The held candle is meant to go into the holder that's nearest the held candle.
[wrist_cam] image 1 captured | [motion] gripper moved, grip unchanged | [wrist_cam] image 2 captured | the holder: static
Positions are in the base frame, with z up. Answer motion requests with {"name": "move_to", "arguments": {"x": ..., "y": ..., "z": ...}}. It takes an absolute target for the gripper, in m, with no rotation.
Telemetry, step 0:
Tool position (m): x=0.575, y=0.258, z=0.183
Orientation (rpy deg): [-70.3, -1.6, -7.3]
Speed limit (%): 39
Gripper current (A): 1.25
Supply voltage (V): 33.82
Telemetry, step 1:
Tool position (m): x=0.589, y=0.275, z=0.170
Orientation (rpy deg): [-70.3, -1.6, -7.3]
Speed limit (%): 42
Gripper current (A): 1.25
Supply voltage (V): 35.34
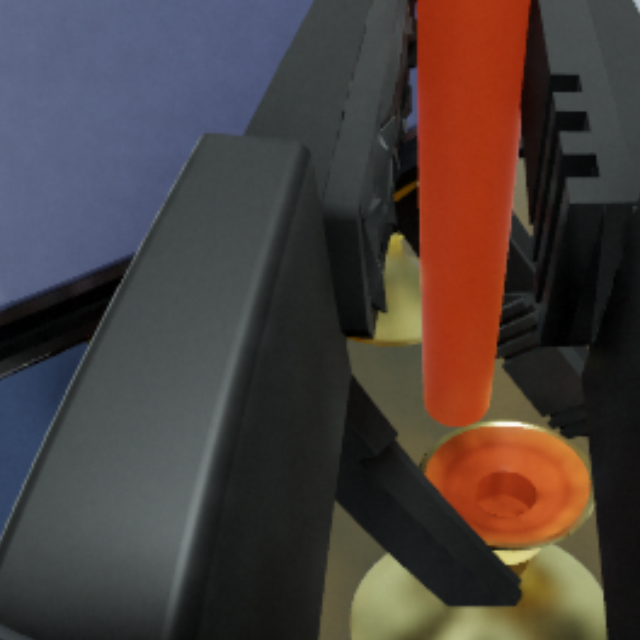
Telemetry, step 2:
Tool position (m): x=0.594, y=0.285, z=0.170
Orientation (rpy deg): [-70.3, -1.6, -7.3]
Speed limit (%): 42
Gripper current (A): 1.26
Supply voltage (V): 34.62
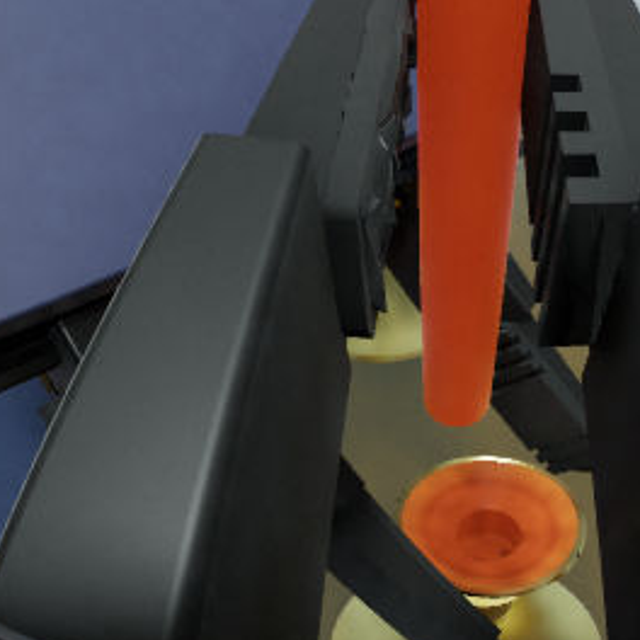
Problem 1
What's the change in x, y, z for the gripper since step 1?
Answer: x=0.005, y=0.010, z=0.000
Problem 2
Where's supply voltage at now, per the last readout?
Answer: 34.62 V
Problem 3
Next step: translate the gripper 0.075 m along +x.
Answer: {"name": "move_to", "arguments": {"x": 0.669, "y": 0.285, "z": 0.170}}
